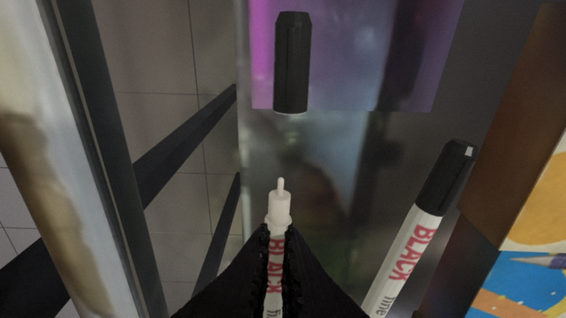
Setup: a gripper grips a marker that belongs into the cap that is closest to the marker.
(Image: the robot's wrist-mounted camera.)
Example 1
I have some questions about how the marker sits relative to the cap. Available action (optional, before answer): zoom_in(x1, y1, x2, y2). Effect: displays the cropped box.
zoom_in(170, 70, 350, 250)
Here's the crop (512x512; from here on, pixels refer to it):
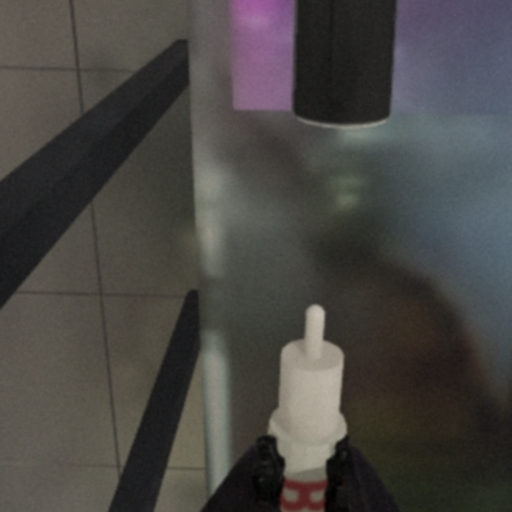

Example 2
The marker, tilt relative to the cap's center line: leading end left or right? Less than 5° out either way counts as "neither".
neither

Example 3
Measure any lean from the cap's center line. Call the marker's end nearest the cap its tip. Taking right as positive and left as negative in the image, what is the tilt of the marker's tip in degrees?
2°

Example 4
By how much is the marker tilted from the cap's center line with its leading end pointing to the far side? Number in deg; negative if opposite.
2

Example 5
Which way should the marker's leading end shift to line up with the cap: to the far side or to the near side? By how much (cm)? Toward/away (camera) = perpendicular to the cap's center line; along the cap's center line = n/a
far side, 0.18 cm

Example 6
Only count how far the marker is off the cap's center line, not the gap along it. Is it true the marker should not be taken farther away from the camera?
No

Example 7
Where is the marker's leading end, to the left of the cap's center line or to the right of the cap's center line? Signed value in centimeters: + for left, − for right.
0.20

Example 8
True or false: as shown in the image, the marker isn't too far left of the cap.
False

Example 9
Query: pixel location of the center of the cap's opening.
(341, 115)

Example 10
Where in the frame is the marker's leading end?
(315, 305)

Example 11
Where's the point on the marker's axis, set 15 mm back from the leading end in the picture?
(308, 413)

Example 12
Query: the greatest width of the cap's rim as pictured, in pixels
83 px

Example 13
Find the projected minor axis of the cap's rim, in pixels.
21 px

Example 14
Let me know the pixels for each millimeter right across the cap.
9.5

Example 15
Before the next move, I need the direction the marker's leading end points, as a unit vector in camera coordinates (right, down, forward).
[0.06, -0.92, -0.39]

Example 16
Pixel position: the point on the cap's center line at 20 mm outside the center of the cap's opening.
(333, 284)

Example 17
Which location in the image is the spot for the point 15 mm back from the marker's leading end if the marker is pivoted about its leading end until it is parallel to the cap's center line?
(312, 411)

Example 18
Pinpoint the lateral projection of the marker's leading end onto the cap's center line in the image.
(333, 299)

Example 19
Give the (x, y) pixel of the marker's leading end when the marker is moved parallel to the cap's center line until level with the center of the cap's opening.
(321, 119)
